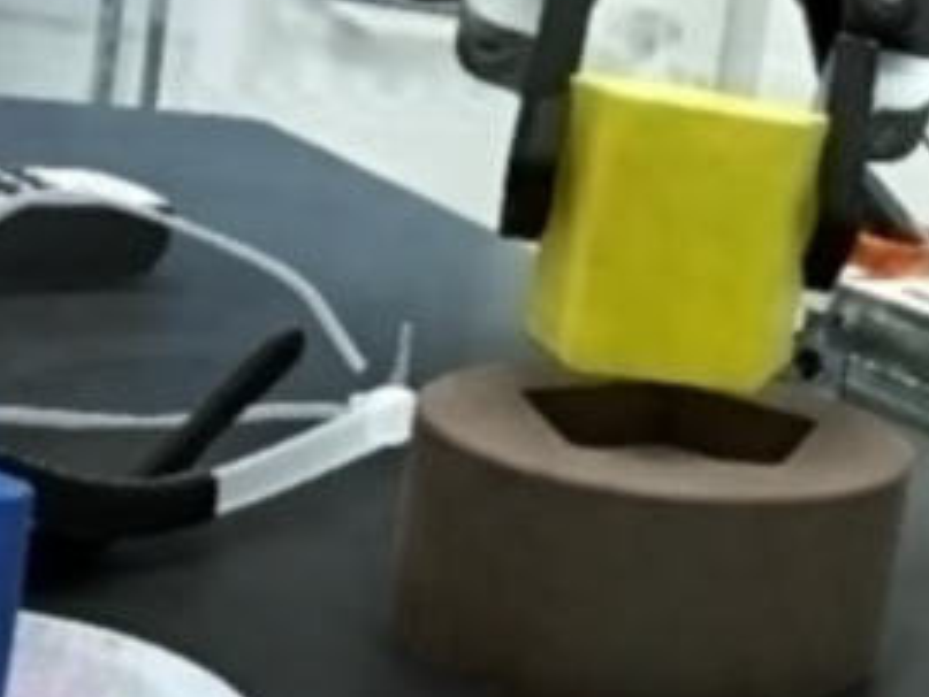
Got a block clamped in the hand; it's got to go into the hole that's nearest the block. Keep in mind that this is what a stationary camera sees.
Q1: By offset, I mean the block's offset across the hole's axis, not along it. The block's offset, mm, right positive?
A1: -3 mm
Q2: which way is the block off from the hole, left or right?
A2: left
